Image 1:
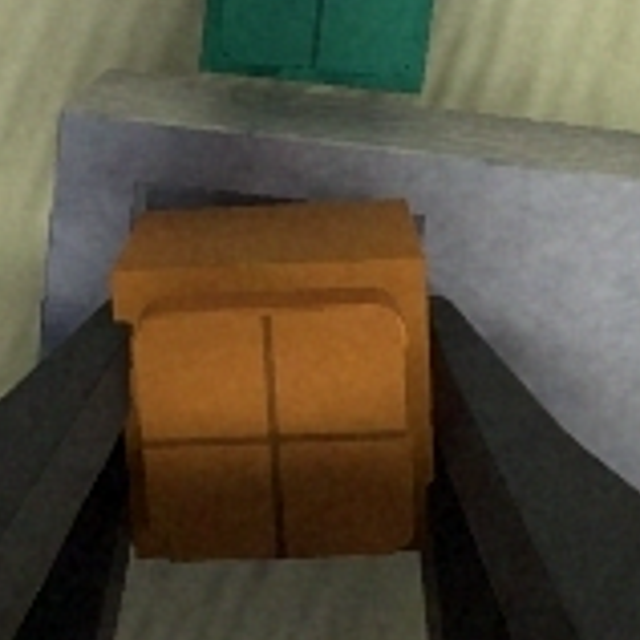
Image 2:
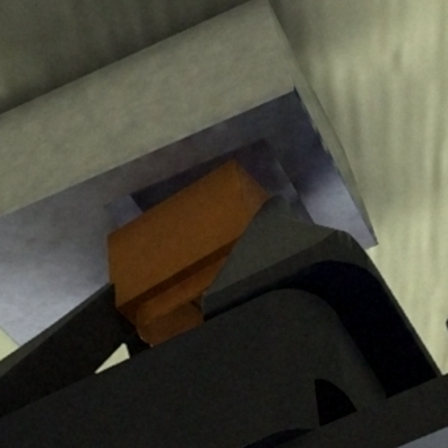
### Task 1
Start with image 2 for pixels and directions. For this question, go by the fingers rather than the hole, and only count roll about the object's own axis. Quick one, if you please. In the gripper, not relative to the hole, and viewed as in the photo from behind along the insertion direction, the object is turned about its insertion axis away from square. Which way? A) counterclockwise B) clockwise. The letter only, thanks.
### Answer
A

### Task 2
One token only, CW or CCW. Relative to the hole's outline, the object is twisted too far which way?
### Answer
CCW

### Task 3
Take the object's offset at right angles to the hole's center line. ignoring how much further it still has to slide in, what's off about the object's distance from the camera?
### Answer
it's too far

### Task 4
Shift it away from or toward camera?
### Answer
Toward

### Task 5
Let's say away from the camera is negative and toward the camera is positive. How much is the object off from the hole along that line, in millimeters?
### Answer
-2.3 mm

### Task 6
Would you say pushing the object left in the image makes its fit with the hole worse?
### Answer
Yes

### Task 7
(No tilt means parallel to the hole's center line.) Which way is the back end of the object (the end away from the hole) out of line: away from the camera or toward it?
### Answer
Toward it

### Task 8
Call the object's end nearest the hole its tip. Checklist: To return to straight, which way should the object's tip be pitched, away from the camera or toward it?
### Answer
The tip should be pitched 2° toward the camera.
